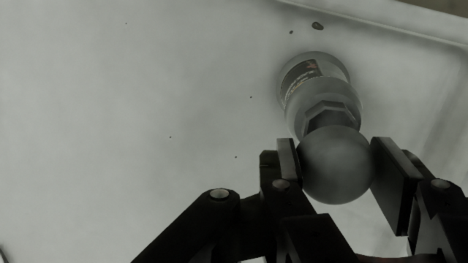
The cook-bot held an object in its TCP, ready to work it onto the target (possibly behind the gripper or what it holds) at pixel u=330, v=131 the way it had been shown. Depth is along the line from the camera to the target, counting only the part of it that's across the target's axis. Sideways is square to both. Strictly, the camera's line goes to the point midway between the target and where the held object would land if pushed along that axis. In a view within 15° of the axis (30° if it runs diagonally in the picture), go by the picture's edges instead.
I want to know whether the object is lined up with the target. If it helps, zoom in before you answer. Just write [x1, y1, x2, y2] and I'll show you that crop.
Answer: [250, 80, 390, 220]
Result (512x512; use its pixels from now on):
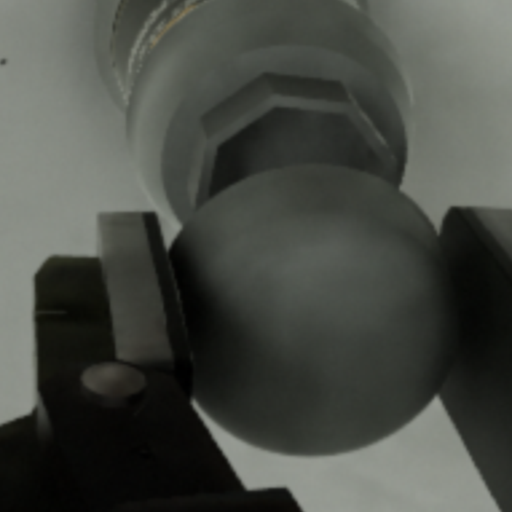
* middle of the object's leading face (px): [301, 295]
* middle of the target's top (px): [294, 187]
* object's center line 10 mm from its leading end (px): [319, 343]
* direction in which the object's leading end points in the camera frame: [0.03, -0.42, 0.91]
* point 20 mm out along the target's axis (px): [323, 258]
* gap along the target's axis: 25.7 mm
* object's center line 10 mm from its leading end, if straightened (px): [317, 340]
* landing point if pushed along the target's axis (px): [267, 200]
